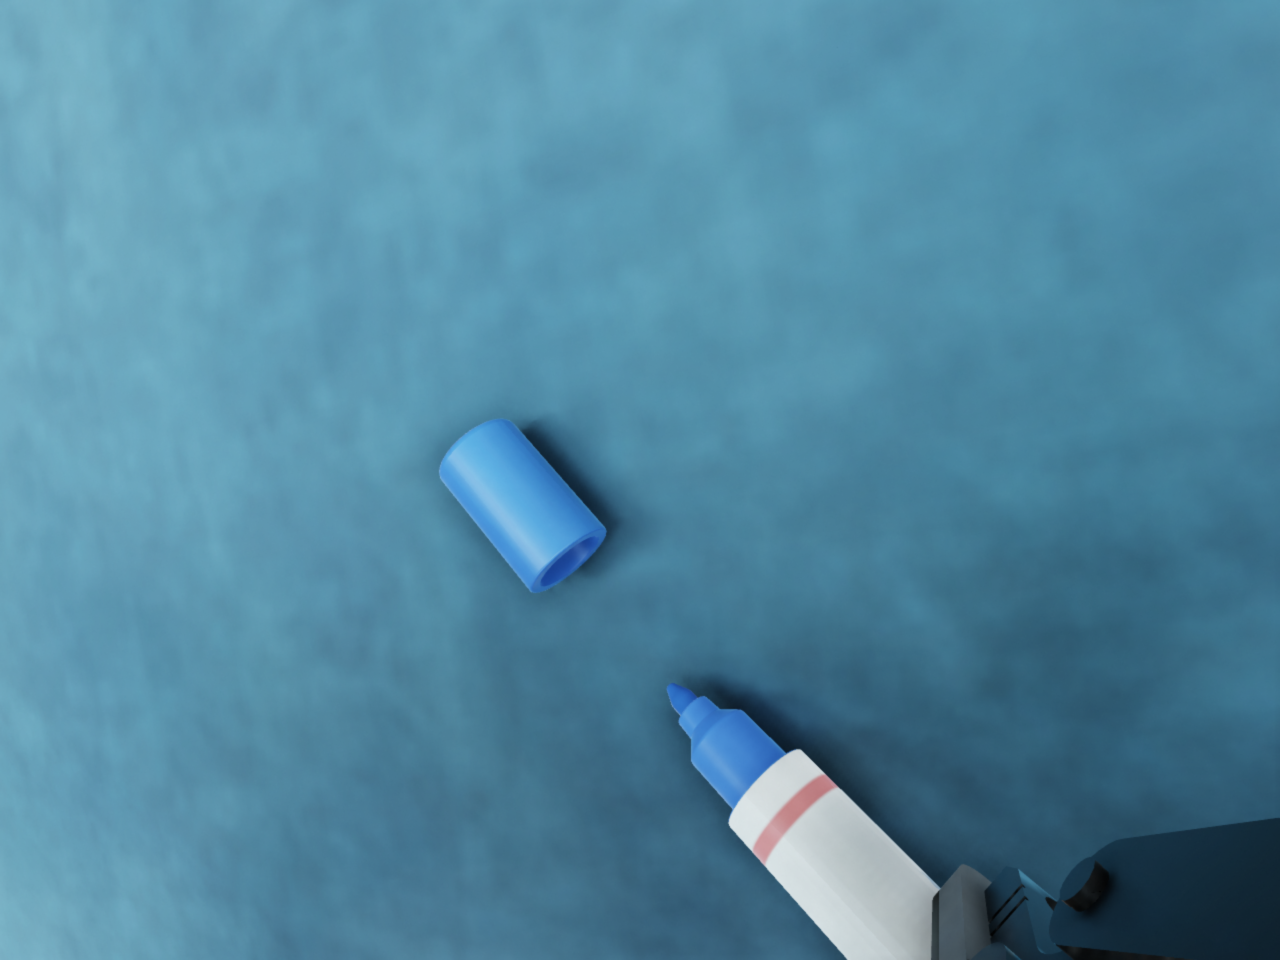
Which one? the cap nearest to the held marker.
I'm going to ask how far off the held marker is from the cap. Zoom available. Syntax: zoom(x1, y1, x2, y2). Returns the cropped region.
zoom(440, 470, 780, 810)
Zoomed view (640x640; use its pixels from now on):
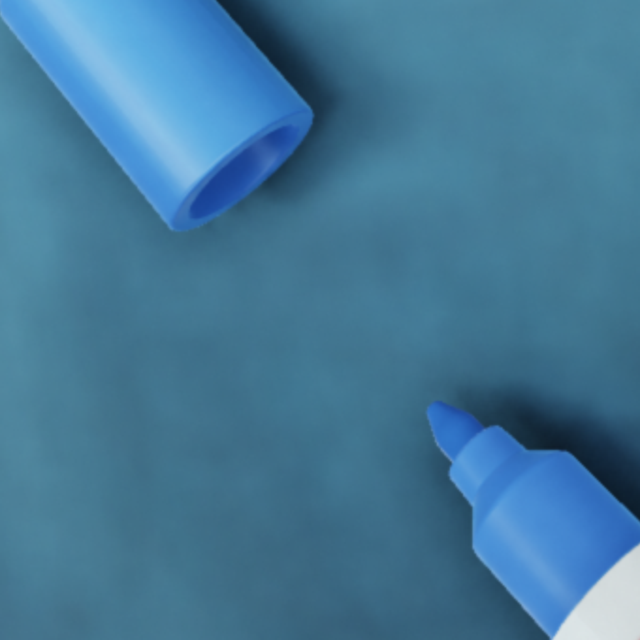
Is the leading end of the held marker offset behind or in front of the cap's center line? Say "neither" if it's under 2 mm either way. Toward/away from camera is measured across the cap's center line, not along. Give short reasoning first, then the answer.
Leading end at [431, 405], cap at [244, 172]
Gap along the axis ≈ 30.1 mm
Pushed straight in, it lands at [245, 183]
Its miss has a component of 9.9 px away from the viewer
Scale that way ≈ 2.25 px/mm
Offset = 9.9 / 2.25 = 4.4 mm
So: Behind
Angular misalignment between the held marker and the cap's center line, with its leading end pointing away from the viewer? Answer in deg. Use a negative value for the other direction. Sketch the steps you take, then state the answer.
If it were straight, the held marker would be seen about 87° from end-on
It's seen about 69° from end-on
Its back end leans 87 - 69 = 18° toward the viewer, so its leading end points away from the viewer
So: 18
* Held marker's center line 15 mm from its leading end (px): [533, 513]
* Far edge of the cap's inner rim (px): [254, 184]
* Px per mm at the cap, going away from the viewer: 2.3
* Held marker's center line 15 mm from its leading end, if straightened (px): [531, 524]
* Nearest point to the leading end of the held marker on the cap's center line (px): [434, 399]
